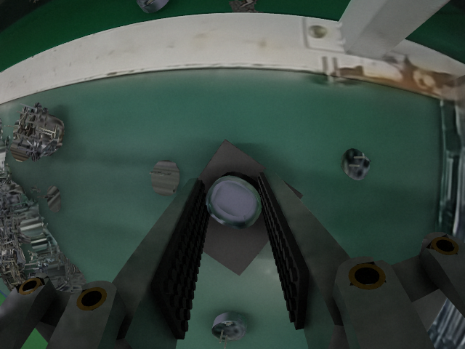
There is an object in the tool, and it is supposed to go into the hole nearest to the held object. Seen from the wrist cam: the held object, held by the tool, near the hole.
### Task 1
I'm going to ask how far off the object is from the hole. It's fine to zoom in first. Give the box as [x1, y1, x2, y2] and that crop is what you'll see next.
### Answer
[180, 150, 290, 260]
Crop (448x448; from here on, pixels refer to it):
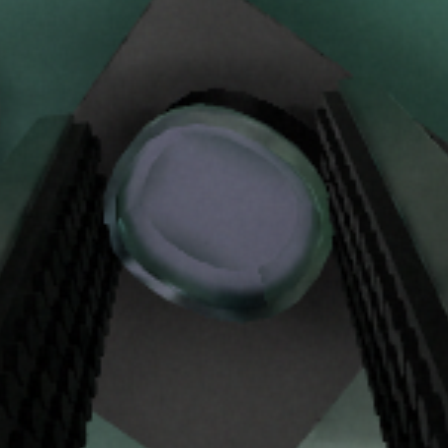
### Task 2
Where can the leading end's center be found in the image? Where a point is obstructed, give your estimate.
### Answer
[220, 200]
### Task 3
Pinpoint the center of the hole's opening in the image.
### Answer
[235, 191]
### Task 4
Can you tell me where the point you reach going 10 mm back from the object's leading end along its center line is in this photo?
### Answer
[219, 215]
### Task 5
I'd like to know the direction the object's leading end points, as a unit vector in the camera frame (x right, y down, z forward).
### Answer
[0.02, -0.07, 1.00]
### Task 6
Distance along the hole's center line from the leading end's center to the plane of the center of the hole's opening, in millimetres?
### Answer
Hard to tell when looking along the axis: probably 0 to 11 mm. A look from the side would settle it.
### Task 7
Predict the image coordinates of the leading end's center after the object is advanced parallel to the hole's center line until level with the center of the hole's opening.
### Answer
[223, 195]
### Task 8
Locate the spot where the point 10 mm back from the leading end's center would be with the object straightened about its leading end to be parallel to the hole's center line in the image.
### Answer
[213, 213]
